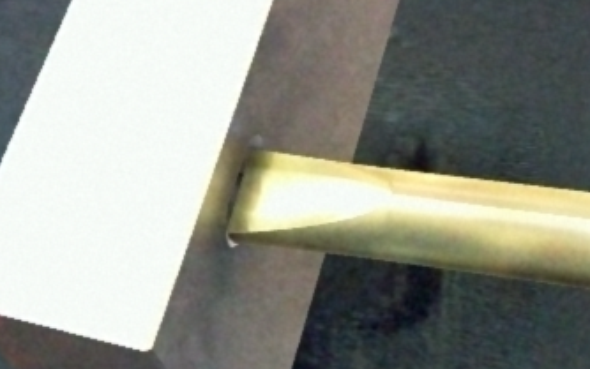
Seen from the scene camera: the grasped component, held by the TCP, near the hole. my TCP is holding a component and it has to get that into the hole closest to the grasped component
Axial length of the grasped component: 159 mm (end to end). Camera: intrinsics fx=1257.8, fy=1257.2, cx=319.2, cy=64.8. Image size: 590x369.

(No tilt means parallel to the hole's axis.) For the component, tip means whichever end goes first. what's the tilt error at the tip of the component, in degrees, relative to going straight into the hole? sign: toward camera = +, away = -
-5°
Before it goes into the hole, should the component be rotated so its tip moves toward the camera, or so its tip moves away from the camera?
It should be rotated so its tip moves toward the camera.
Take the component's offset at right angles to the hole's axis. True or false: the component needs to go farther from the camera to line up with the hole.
True
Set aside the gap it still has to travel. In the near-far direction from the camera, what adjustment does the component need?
Move it farther from the camera.
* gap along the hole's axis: 1.1 mm
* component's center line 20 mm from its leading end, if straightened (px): (391, 228)
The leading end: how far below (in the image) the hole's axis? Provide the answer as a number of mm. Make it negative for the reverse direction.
0.7
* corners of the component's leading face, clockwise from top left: (249, 146), (255, 159), (231, 244), (224, 233)
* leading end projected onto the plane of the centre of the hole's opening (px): (232, 193)
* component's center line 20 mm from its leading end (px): (391, 214)
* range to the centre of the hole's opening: 16.9 cm
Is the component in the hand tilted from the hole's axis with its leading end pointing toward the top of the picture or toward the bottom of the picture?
down
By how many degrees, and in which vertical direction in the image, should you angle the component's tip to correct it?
5° up
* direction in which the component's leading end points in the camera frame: [-0.95, -0.09, 0.29]
